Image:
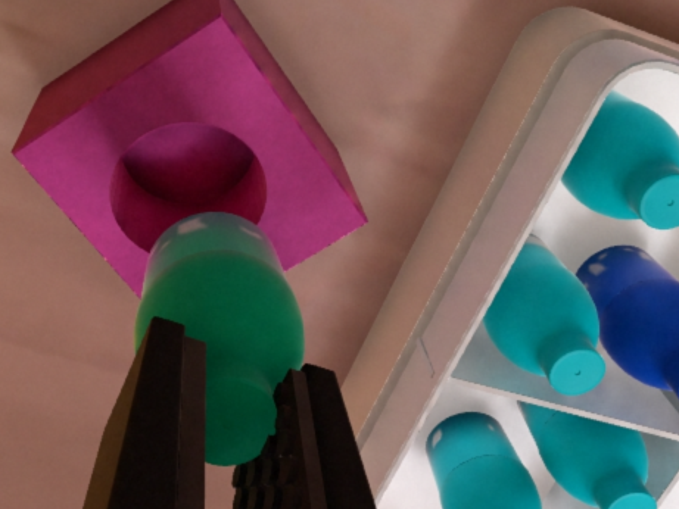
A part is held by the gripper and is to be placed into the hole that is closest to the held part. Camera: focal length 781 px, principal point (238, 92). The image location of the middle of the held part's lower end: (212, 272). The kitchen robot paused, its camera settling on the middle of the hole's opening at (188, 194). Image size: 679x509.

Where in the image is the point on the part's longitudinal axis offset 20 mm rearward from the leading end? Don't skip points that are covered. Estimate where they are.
(219, 334)

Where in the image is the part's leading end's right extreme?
(279, 268)

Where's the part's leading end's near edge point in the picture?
(210, 209)

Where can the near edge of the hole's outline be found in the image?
(185, 122)

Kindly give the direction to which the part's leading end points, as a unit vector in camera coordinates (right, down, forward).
[-0.08, -0.25, 0.97]

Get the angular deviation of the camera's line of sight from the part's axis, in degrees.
28°

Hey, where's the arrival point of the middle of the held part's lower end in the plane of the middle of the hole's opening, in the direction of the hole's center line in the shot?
(209, 210)

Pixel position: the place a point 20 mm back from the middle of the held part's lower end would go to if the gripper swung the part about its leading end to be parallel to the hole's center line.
(217, 346)

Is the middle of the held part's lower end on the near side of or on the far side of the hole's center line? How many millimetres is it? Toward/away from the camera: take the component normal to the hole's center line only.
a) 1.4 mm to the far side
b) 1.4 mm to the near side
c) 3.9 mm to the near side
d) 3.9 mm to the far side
d

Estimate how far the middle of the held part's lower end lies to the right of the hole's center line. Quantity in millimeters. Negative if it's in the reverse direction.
4.0

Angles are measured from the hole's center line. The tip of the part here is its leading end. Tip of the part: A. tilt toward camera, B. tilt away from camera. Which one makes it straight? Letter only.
A

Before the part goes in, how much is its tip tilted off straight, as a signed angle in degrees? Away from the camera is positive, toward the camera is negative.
+6°
